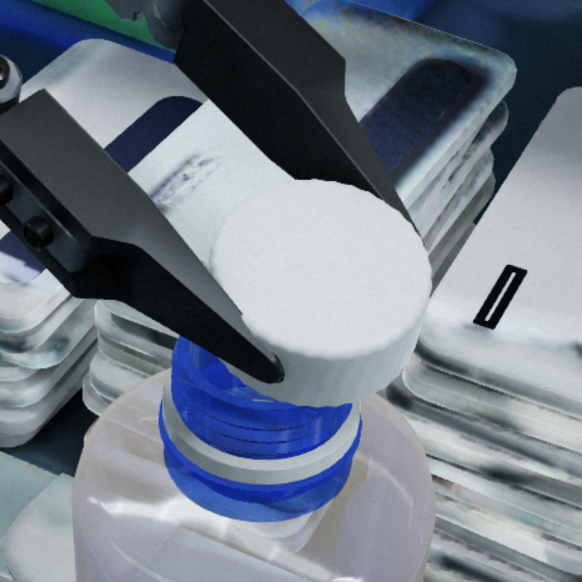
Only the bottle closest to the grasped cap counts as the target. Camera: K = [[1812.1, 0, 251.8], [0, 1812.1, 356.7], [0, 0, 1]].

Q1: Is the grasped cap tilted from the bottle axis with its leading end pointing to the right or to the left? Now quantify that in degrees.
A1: 4 degrees left

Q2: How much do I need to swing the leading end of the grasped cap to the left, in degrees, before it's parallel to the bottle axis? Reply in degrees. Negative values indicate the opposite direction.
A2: -4

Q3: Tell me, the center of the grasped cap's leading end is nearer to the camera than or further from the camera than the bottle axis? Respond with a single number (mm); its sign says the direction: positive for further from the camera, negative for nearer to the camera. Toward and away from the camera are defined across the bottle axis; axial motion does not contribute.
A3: +2

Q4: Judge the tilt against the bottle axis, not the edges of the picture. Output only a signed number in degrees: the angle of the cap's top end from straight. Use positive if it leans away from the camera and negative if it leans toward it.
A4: -13

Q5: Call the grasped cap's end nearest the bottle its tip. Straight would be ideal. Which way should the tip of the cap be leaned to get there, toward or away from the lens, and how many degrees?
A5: Toward the lens, 13°

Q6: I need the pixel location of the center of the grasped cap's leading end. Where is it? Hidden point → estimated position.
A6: (310, 316)

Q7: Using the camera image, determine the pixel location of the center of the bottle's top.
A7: (265, 347)

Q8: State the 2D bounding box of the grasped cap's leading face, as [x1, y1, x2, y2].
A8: [202, 231, 417, 408]

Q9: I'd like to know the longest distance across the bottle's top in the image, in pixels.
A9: 176

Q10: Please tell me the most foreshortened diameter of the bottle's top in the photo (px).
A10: 117

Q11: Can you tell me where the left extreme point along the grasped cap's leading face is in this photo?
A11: (202, 302)

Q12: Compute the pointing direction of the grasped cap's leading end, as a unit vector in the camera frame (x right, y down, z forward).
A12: [-0.11, 0.56, 0.82]

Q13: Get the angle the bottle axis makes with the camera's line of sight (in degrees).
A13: 48

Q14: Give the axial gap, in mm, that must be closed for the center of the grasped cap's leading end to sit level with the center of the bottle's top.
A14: 6 mm

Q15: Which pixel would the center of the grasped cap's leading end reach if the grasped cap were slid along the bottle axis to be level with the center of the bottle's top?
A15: (307, 342)

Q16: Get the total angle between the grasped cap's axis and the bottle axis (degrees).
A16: 13
